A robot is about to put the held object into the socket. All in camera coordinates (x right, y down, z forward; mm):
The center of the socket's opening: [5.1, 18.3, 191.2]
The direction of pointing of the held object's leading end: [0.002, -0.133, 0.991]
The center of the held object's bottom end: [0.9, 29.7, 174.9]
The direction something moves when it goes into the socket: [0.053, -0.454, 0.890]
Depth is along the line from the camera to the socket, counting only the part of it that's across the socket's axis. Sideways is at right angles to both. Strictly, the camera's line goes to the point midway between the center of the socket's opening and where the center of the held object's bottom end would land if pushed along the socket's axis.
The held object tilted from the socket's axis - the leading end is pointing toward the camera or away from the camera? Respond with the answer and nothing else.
away
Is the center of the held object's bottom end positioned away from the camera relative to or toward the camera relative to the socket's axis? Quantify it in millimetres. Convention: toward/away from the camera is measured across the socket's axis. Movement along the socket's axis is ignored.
away, 2.9 mm
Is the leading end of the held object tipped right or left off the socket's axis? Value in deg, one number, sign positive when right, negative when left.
-2
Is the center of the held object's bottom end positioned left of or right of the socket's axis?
left
